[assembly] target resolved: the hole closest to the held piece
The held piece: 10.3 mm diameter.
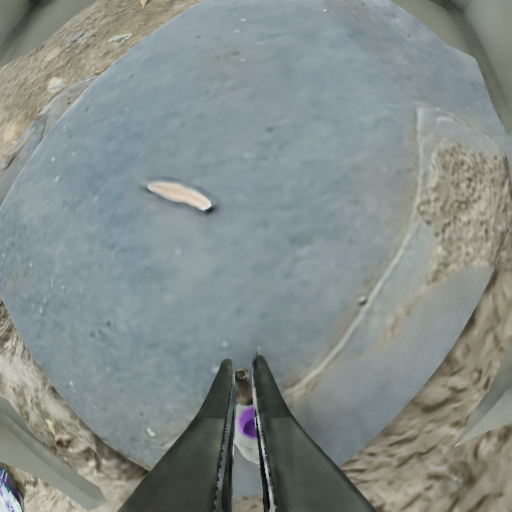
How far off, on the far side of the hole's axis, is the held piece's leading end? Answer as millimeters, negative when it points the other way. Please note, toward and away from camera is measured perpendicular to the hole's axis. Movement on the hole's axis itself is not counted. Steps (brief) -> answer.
Leading end at x=248, y=397, hole at x=255, y=422
Gap along the axis ≈ 11.9 mm
Pushed straight in, it lands at x=251, y=408
Its miss has a component of 14.9 px to the far side
Scale that way ≈ 1.8 px/mm
Offset = 14.9 / 1.8 = 8.3 mm
Answer: +8.3

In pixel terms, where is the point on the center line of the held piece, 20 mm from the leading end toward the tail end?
x=241, y=376

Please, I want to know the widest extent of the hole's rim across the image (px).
33 px

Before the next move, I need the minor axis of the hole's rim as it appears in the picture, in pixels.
29 px

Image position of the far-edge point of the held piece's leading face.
x=245, y=388

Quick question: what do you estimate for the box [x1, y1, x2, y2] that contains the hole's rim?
[239, 407, 272, 437]

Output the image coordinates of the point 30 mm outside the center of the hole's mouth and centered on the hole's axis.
x=247, y=395

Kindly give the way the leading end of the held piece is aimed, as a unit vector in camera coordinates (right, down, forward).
[0.10, 0.84, 0.53]

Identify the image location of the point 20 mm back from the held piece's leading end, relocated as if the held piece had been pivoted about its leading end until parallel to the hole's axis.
x=241, y=376
